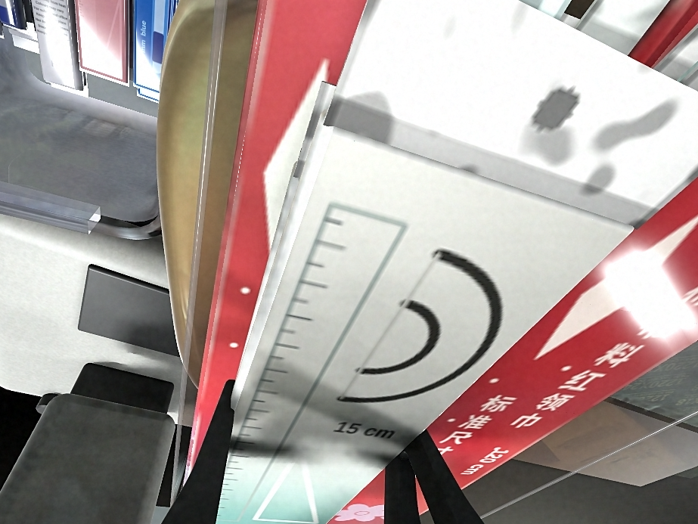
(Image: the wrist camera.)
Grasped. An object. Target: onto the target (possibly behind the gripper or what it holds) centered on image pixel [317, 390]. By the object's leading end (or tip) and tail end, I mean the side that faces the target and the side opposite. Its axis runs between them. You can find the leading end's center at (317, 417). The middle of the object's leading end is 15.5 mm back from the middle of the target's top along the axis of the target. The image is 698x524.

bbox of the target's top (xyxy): [213, 135, 588, 485]
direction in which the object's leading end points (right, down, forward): [-0.04, -0.66, 0.75]
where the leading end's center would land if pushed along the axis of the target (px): (316, 379)

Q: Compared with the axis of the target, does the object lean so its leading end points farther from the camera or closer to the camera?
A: farther

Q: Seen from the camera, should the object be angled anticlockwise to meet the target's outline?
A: Yes

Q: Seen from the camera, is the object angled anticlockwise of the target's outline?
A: No

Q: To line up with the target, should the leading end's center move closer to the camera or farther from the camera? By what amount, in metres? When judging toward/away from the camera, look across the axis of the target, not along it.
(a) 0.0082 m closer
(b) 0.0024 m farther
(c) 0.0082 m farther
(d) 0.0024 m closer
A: c

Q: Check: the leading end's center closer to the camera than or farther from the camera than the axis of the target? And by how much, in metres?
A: closer, 0.0082 m

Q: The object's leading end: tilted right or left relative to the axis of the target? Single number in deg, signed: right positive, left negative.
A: -1
